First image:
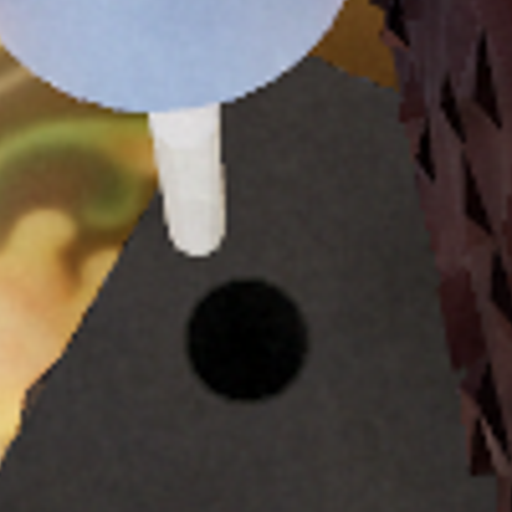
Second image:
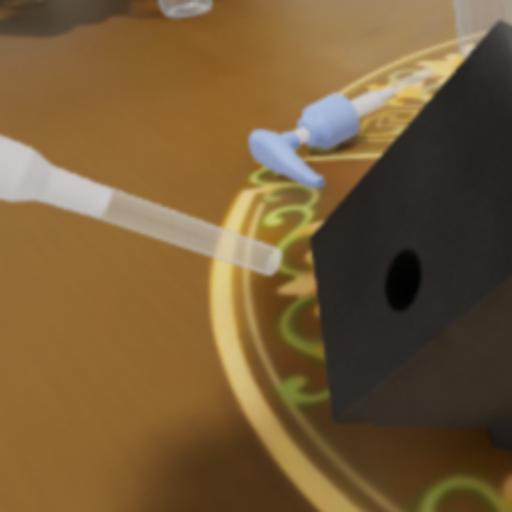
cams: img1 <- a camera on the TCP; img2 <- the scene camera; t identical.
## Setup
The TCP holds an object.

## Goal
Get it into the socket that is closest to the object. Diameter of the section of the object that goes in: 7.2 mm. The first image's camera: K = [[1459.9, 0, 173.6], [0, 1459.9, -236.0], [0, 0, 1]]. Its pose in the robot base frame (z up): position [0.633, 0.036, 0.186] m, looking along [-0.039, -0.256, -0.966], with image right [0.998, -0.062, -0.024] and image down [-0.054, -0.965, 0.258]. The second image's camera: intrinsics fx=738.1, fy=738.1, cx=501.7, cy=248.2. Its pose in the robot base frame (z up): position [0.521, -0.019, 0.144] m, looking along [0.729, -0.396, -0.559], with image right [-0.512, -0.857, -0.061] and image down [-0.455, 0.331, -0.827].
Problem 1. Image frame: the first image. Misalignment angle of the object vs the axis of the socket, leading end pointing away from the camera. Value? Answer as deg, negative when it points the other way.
+9

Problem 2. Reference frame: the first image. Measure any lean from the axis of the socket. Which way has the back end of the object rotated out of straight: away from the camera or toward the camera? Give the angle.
Toward the camera, 9°

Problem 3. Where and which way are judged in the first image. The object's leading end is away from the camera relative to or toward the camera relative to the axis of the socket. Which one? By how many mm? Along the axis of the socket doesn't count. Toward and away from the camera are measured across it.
0 mm
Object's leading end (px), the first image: (197, 226)
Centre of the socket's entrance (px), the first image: (246, 339)
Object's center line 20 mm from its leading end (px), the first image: (188, 151)
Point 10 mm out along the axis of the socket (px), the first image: (243, 300)
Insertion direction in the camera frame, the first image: [0.07, 0.66, 0.75]
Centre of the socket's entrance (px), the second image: (402, 280)
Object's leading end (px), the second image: (273, 262)
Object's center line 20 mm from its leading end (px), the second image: (154, 220)
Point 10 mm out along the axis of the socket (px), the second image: (357, 272)
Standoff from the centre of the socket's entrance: 28 mm
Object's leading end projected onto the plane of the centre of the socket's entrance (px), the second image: (411, 287)
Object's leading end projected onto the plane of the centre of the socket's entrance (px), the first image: (212, 345)

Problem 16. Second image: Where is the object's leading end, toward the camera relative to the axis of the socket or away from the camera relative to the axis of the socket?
Toward
